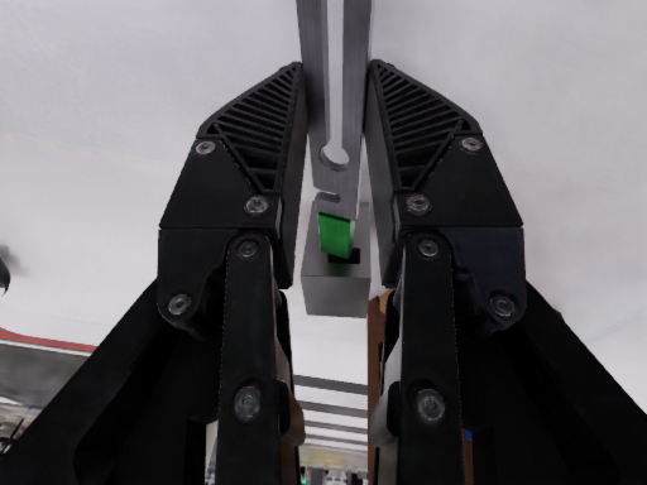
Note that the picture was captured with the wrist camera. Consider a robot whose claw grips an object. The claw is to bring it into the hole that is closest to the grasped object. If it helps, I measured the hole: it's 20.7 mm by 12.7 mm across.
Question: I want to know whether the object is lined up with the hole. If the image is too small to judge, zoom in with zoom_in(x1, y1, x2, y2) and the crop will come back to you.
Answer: zoom_in(230, 140, 400, 310)
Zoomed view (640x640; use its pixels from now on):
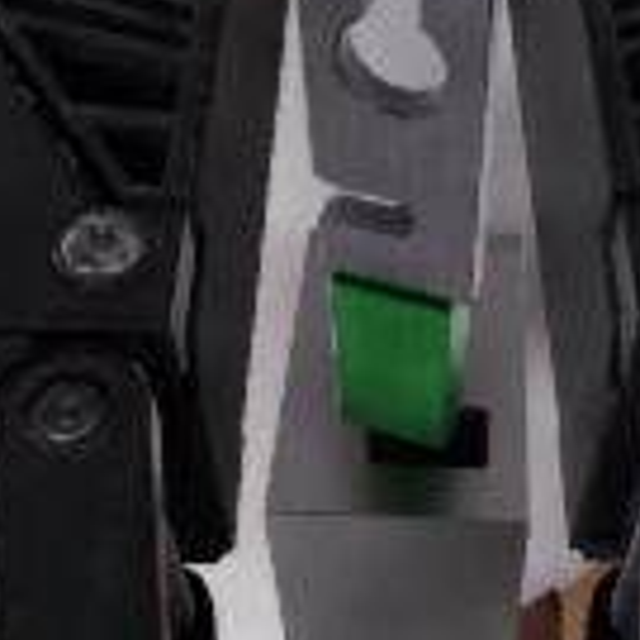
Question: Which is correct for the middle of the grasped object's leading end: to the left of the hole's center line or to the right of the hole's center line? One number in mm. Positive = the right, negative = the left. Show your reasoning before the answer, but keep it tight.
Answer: Leading end at [401, 412], hole at [425, 435]
Gap along the axis ≈ 3.8 mm
Pushed straight in, it lands at [401, 427]
Its miss has a component of 24.5 px to the left
Scale that way ≈ 6.08 px/mm
Offset = 24.5 / 6.08 = 4.0 mm
Answer: -4.0
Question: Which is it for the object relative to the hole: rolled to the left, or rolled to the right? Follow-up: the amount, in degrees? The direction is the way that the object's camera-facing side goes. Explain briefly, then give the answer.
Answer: Across its leading end, its midline runs from [349, 397] to [453, 428]
Matched to the hole, that would run from [346, 410] to [456, 415]
So it's rolled about 16° to the left
Answer: Left, 16 deg
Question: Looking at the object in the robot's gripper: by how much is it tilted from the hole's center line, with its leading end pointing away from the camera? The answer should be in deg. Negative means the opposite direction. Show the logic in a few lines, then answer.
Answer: If it were straight, the object would be seen about 40° from end-on
It's seen about 33° from end-on
Its tail end leans 40 - 33 = 7° nearer to the camera, so its leading end points further from the camera
Answer: 7
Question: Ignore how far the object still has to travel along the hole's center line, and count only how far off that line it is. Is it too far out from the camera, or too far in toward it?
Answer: Too far out from the camera, 1.7 mm.
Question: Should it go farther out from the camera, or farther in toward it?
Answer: Farther in toward the camera, 1.7 mm.
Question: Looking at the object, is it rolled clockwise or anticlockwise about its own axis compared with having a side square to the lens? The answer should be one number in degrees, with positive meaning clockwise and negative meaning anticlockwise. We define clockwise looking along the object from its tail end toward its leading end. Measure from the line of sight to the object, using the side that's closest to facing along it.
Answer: 20
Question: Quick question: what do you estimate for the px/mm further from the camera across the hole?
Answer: 4.8
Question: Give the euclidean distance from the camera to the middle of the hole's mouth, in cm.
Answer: 19.1 cm
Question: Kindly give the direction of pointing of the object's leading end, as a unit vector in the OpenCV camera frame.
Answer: [0.04, 0.57, 0.82]
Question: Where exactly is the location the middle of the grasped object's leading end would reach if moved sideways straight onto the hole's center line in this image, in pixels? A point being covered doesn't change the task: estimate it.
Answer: [425, 420]
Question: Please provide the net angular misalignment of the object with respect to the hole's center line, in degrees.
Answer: 7 deg
